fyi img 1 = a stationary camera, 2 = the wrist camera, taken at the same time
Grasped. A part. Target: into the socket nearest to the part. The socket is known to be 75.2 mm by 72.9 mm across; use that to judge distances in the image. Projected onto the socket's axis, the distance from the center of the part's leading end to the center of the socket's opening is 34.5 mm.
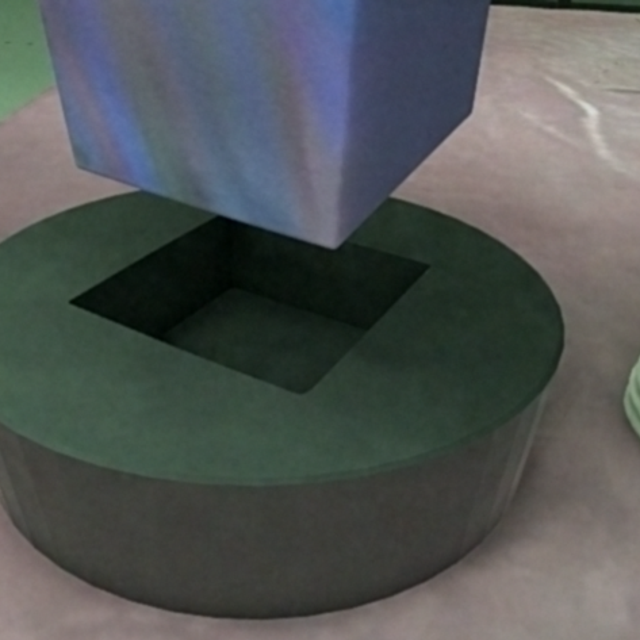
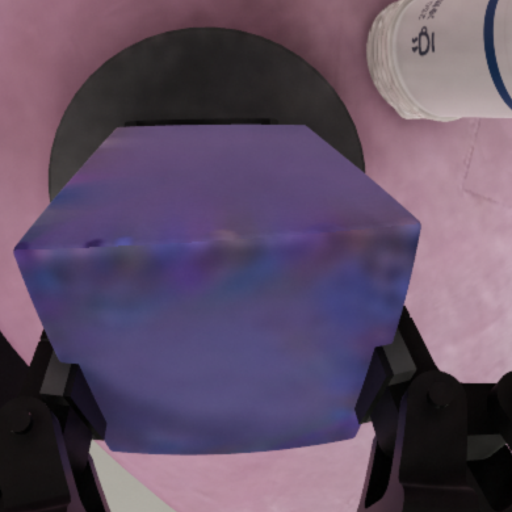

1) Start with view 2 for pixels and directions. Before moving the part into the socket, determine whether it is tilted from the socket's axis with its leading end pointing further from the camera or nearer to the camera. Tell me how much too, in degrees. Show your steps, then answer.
If it were straight, the part would be seen about 20° from end-on
It's seen about 26° from end-on
Its rear end leans 26 - 20 = 6° further from the camera, so its leading end points nearer to the camera
=> 6 degrees nearer
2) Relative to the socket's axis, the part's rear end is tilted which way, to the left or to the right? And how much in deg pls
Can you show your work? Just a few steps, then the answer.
Leading end at (216, 218)
50 mm back along its center line: (219, 305)
If it were straight, that would be at (216, 287)
The difference has a component of 3.9 px to the right
At about 3.98 px/mm, that's 3.9 / 3.98 = 1.0 mm
Its rear end leans asin(1.0 / 50) = 1° that way, so its leading end points to the left
=> 1 degree right
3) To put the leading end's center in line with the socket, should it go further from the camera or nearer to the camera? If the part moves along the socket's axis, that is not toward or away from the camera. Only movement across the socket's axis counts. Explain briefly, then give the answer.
View 2: leading end at (216, 218), socket at (205, 199)
View 1: leading end at (282, 142), socket at (259, 284)
Let g be the gap along the axis, d the offset away from view 2's camera, and s the offset to the right in view 2
s ≈ 4.7 mm
In view 2 it looks 6.8 mm out along the axis: 0.3 g + 0.95 d - 0.05 s = 6.8
In view 1 it looks 30.9 mm out along the axis: 0.9 g - 0.35 d - 0.27 s = 30.9
Solving: g = 34.4 mm, d = -3.5 mm
=> further
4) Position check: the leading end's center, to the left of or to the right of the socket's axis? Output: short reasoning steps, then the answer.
Leading end at (216, 218), socket at (205, 199)
Gap along the axis ≈ 34.5 mm
Pushed straight in, it lands at (215, 193)
Its miss has a component of 10.1 px to the right
Scale that way ≈ 2.14 px/mm
Offset = 10.1 / 2.14 = 4.7 mm
=> right
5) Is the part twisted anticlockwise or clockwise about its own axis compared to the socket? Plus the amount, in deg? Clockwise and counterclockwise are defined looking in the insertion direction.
0 degrees
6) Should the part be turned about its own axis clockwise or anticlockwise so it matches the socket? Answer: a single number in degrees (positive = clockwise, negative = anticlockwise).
0
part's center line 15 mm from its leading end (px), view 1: (279, 68)
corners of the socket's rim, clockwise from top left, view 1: (54, 303), (229, 209), (440, 267), (302, 395)
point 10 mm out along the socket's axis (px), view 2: (204, 206)
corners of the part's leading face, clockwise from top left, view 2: (115, 126), (313, 123), (297, 291), (136, 294)
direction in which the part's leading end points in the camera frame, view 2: [-0.02, -0.37, 0.93]
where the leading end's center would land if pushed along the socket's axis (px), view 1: (281, 284)
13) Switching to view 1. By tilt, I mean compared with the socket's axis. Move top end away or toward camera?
away
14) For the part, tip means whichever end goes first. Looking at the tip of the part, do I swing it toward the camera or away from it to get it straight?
Toward
